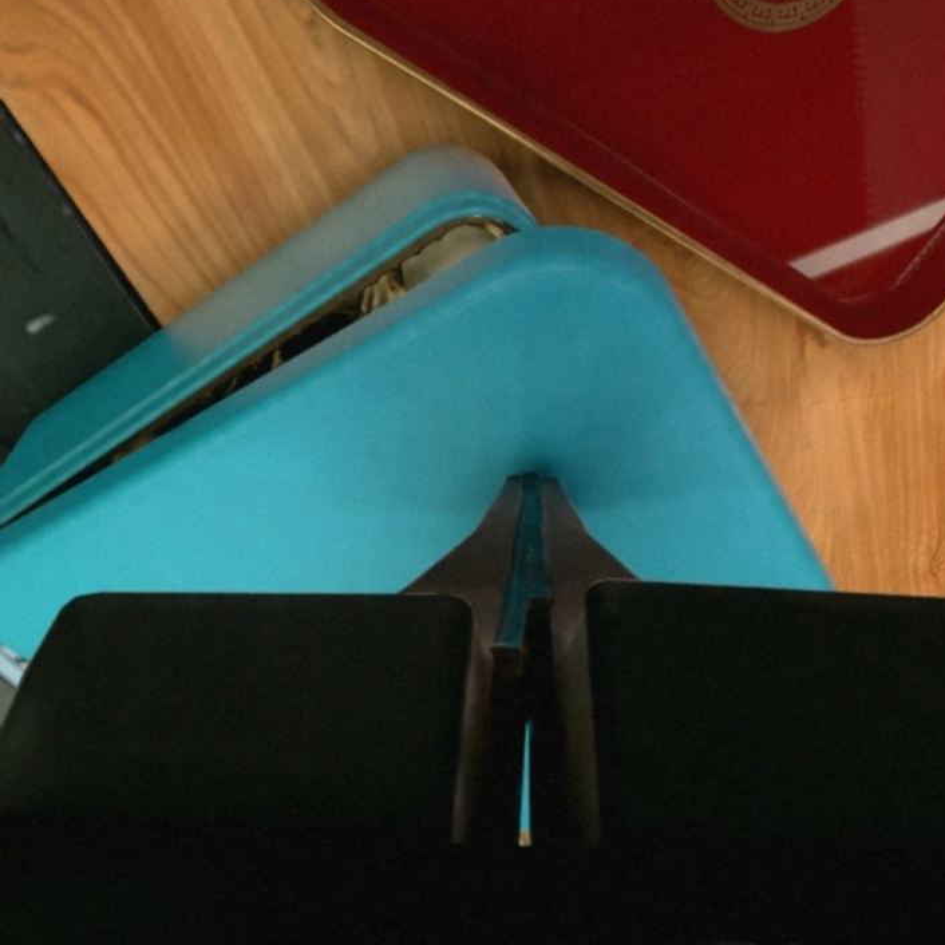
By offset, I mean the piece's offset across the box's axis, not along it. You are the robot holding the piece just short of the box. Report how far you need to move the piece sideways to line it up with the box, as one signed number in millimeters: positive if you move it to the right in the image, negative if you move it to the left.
-14.7 mm
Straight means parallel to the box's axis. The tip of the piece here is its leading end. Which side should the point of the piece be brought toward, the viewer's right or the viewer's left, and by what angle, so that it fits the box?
The viewer's left, 11°
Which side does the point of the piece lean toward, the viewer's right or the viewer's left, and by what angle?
The viewer's right, 11°
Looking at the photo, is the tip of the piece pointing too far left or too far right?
It's pointing too far right.
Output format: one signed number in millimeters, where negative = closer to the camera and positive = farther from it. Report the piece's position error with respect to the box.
-7.4
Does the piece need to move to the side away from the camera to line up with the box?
Yes
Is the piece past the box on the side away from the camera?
No
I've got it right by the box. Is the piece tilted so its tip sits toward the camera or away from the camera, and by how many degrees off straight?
Tip toward the camera, 7°
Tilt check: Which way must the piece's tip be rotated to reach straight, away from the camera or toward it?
The tip must be rotated 7° away from the camera.
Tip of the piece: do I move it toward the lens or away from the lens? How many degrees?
Away from the lens, 7°
